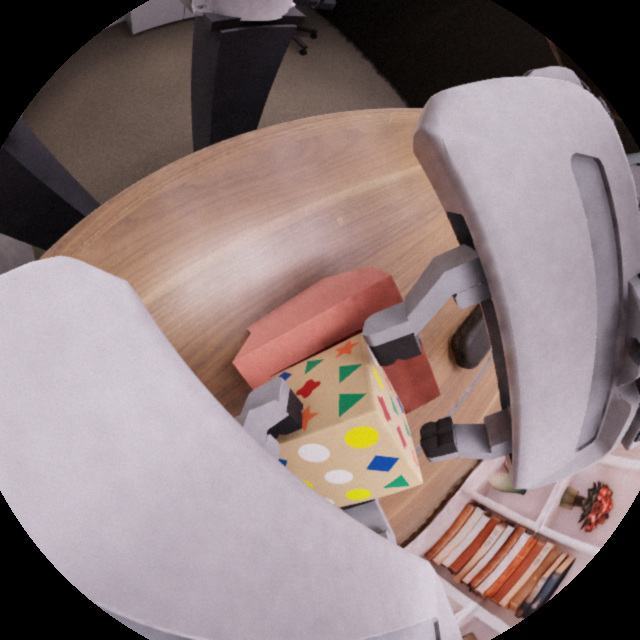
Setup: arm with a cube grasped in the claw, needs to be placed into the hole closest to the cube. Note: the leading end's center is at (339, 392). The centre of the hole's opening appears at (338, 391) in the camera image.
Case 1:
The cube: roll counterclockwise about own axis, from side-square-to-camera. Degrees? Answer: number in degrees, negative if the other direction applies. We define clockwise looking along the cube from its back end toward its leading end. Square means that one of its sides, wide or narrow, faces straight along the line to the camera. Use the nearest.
29
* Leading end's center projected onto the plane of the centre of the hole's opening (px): (339, 387)
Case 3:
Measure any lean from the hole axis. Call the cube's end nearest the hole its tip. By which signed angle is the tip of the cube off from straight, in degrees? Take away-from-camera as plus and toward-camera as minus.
-4°
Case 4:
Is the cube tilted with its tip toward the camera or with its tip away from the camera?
It's tilted 4° with its tip toward the camera.
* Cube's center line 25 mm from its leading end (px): (339, 423)
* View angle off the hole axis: 34°
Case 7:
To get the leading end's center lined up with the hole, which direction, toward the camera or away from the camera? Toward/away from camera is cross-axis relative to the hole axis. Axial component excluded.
Away
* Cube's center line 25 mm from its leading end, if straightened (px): (344, 420)
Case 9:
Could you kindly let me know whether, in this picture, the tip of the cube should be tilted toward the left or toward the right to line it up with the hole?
The tip should be tilted toward the left.
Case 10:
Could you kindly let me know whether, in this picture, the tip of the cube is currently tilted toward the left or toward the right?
The tip is tilted toward the right.
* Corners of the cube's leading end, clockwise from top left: (271, 375), (362, 331), (402, 404), (322, 435)
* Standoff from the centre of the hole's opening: 4.5 mm
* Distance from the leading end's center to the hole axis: 2.6 mm
